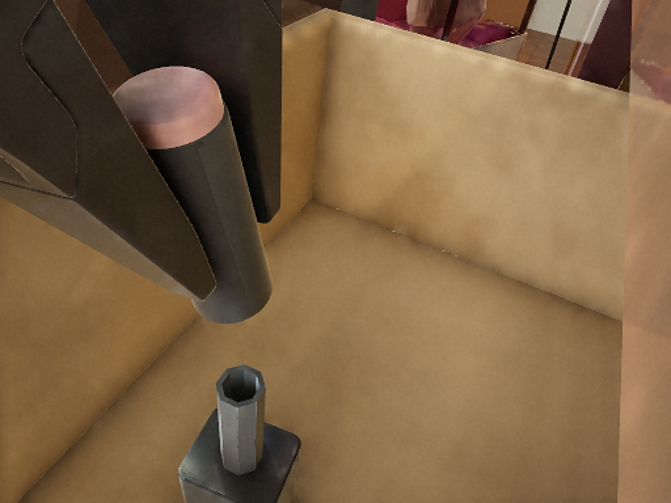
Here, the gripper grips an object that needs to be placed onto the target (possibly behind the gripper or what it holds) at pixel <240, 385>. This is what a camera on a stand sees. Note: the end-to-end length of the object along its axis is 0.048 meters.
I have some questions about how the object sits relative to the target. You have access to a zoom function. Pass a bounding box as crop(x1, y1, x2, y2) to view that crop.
crop(20, 110, 410, 500)
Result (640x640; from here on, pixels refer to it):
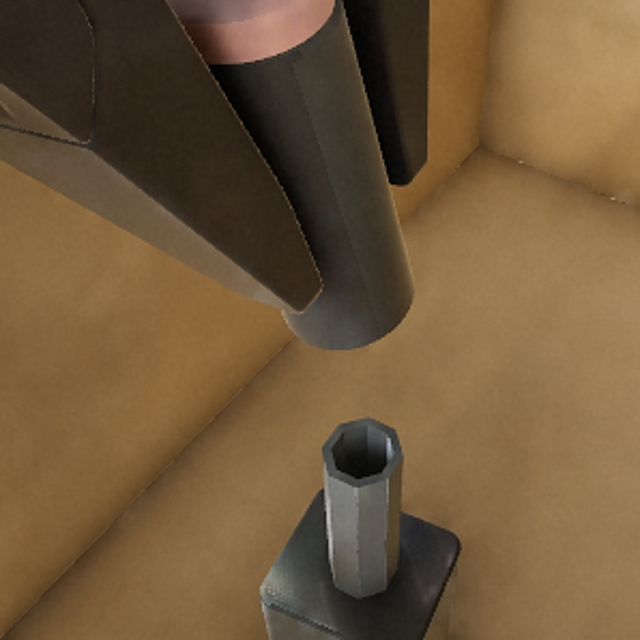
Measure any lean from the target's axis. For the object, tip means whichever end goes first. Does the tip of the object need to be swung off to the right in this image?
No.
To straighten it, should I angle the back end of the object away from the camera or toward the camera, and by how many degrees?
Away from the camera, 6 degrees
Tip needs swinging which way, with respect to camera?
Toward the camera.
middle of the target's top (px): (362, 451)
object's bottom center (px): (349, 293)
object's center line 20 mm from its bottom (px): (311, 188)
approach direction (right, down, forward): [-0.12, 0.74, 0.66]
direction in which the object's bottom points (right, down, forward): [0.05, 0.64, 0.77]
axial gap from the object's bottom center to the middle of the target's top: 36.1 mm
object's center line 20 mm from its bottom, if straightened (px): (346, 173)
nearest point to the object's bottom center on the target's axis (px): (360, 297)
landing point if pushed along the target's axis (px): (353, 448)
